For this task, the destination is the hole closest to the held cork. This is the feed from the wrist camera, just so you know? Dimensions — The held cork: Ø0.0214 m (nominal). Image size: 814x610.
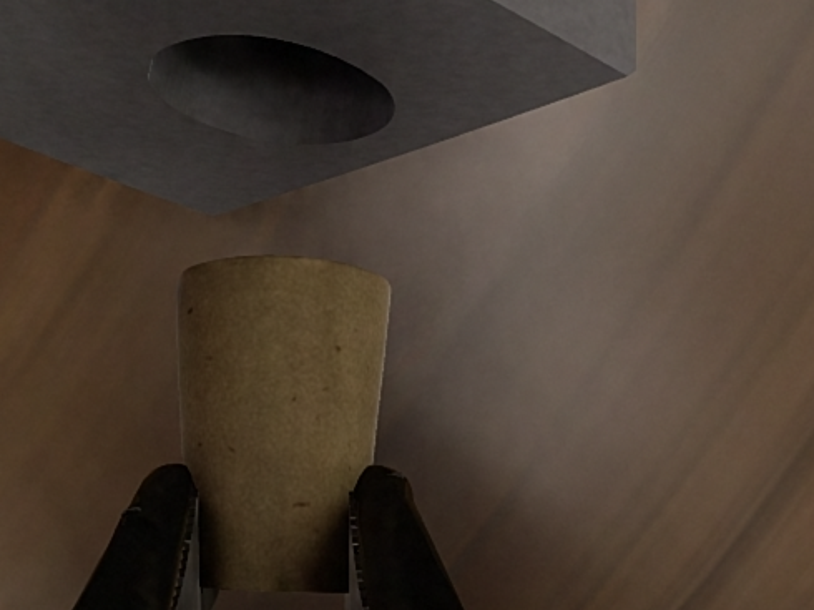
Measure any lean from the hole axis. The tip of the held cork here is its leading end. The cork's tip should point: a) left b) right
b
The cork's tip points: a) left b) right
a
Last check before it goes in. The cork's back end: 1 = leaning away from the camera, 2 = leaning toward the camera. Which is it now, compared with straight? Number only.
2
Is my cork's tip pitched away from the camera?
Yes.
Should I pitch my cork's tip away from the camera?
No.
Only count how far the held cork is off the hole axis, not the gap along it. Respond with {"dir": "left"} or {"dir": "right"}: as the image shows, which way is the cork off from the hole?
{"dir": "right"}
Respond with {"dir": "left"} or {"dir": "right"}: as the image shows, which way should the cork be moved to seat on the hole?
{"dir": "left"}
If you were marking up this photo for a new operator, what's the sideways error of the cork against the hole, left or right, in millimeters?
Right, 4.5 mm
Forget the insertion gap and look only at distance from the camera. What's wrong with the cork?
Too far from the camera.
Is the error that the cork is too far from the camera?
Yes
